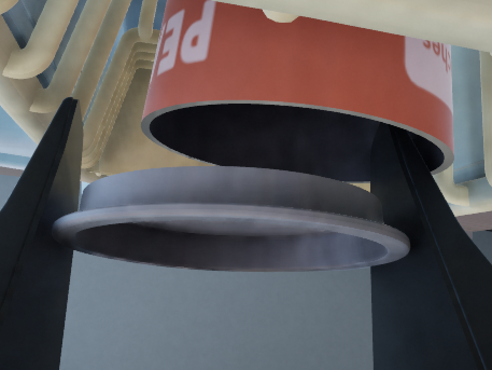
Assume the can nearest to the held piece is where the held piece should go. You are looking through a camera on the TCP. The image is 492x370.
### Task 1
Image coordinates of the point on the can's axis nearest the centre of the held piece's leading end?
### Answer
[284, 214]

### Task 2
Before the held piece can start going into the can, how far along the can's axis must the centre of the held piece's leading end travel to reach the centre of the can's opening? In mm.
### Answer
13.3 mm

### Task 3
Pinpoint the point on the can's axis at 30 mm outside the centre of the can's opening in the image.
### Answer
[275, 305]

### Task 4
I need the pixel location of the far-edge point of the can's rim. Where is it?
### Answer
[282, 174]

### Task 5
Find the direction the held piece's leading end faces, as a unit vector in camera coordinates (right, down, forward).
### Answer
[0.04, -0.90, 0.44]

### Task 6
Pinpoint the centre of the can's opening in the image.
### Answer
[291, 148]

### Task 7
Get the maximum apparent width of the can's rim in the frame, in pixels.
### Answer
296 px

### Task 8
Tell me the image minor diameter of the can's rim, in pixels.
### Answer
70 px

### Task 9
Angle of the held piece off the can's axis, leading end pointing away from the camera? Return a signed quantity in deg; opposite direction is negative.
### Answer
5.2

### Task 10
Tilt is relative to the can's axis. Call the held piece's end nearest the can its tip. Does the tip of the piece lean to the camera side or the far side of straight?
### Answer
It leans to the far side, by 5.2°.

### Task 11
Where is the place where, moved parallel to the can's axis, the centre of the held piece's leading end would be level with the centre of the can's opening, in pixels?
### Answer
[239, 141]

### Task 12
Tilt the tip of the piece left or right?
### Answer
Right

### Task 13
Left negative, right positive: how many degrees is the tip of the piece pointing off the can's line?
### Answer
-5.8°

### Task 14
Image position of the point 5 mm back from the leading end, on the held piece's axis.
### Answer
[229, 232]

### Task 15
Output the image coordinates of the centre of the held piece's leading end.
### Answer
[230, 206]

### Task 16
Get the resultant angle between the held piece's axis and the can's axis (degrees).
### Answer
7.8°
